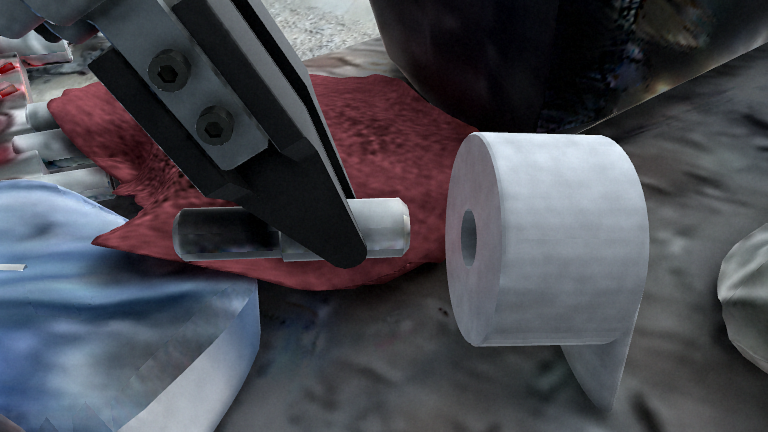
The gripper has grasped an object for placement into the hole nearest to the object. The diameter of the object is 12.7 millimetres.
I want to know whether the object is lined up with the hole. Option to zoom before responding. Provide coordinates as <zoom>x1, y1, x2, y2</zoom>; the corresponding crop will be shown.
<zoom>160, 32, 560, 432</zoom>
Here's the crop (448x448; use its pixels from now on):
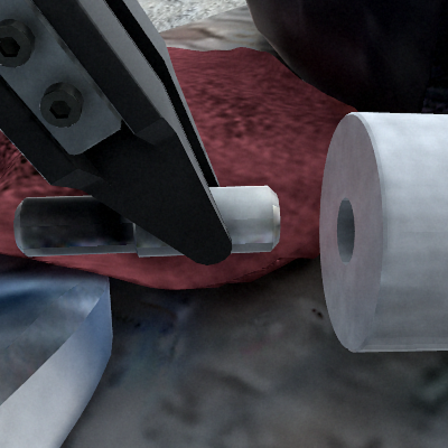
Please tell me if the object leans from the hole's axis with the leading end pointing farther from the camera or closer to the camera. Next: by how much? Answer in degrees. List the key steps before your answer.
If it were straight, the object would be seen about 81° from end-on
It's seen about 82° from end-on
Its back end leans 82 - 81 = 1° farther from the camera, so its leading end points closer to the camera
Final answer: Closer, 1 degree
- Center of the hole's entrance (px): (345, 231)
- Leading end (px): (276, 218)
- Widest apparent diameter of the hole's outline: 68 px
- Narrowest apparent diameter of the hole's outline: 18 px
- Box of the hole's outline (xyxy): [336, 197, 354, 265]
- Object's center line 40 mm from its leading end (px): (67, 225)
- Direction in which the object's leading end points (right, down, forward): [0.99, -0.03, 0.10]
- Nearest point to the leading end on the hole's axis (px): (274, 230)
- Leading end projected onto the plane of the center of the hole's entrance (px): (348, 218)
